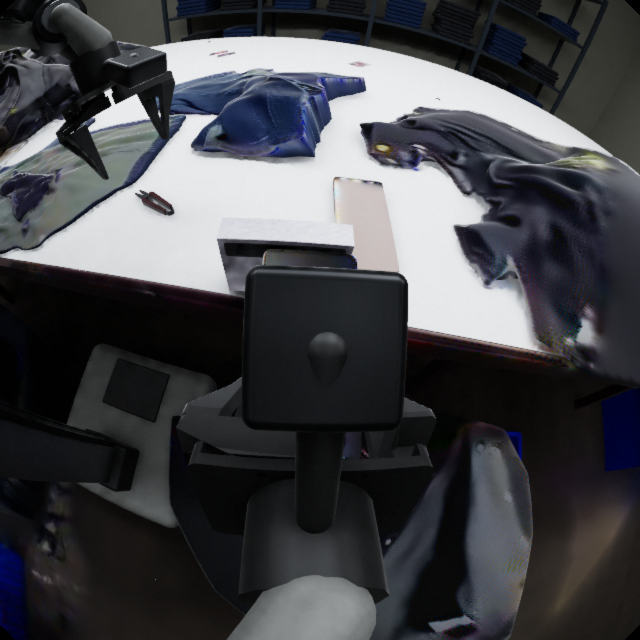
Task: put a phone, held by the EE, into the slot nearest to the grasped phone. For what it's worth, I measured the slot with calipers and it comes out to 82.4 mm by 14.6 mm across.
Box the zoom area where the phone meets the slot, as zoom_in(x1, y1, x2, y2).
zoom_in(200, 110, 430, 340)
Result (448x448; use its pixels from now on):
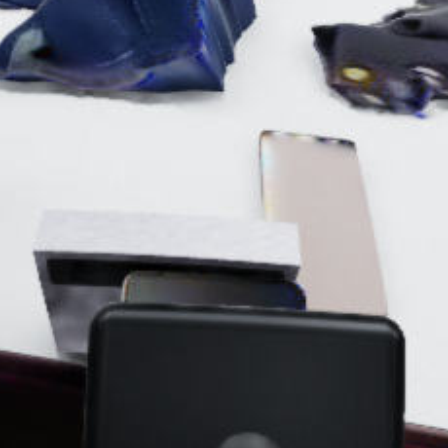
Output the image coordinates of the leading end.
(215,278)
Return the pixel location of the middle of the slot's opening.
(164,276)
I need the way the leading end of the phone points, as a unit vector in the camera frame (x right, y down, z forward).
[0.02, -0.94, 0.34]
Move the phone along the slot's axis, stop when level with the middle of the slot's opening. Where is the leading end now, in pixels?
(215,277)
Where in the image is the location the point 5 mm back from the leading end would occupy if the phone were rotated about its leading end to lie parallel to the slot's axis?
(215,287)
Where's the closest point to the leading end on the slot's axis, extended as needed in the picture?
(164,277)
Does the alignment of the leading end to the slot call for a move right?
No
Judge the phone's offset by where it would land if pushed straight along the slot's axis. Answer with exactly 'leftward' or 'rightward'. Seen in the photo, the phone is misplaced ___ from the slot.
rightward
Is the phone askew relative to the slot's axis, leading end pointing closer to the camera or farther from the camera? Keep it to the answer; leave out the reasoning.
Closer
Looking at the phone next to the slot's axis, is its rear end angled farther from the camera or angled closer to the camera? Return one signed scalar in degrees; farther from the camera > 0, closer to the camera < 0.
+7
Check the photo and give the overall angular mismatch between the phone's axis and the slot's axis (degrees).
7
